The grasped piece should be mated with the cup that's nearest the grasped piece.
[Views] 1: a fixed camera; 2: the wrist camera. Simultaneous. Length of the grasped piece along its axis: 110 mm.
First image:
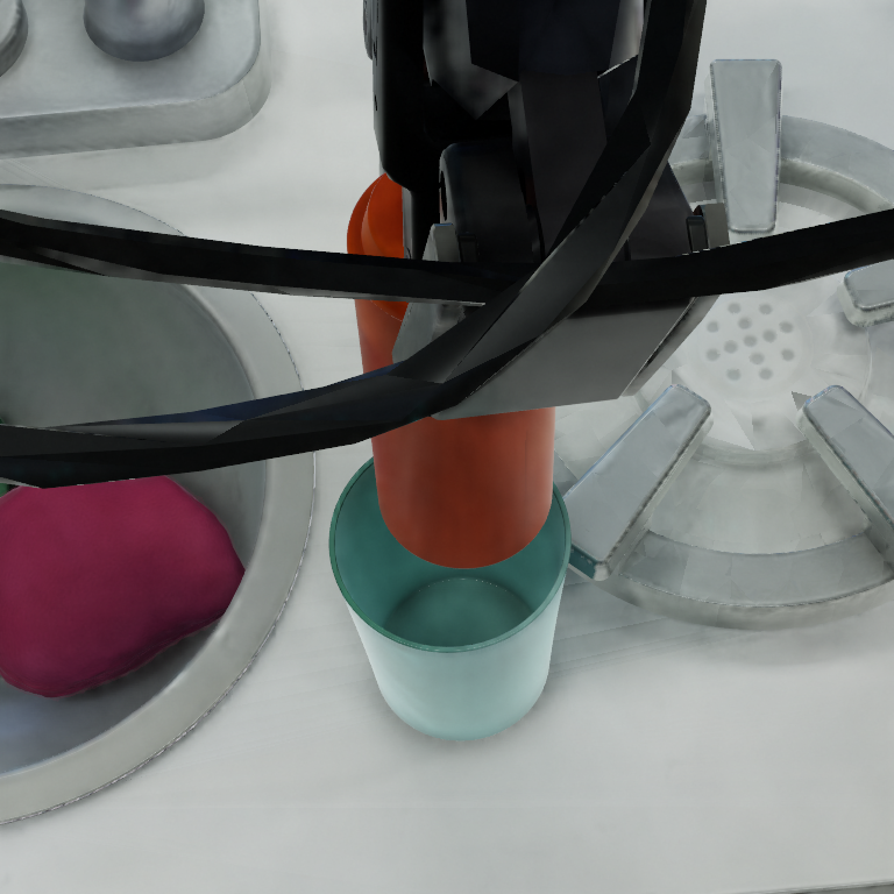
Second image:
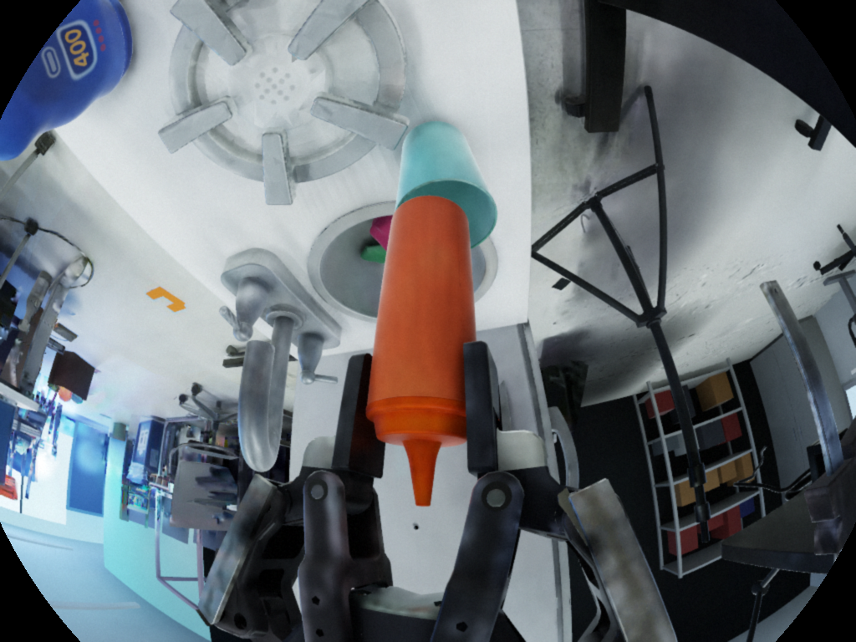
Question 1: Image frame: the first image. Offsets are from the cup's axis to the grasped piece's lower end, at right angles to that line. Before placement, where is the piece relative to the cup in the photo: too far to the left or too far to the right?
It's too far to the right.
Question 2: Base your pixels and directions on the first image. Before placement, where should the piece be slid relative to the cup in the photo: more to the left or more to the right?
It should be slid more to the left.
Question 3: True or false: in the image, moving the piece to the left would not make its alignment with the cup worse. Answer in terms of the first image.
True
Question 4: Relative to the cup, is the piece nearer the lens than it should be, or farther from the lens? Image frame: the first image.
Farther
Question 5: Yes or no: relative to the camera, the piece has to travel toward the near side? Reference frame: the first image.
Yes
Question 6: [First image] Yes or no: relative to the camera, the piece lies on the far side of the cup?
Yes
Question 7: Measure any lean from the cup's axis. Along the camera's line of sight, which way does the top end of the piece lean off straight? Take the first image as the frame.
Away from the camera
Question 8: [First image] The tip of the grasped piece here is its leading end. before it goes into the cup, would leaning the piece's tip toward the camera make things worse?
yes
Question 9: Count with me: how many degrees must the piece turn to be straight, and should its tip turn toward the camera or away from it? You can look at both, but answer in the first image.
5 degrees, away from the camera.
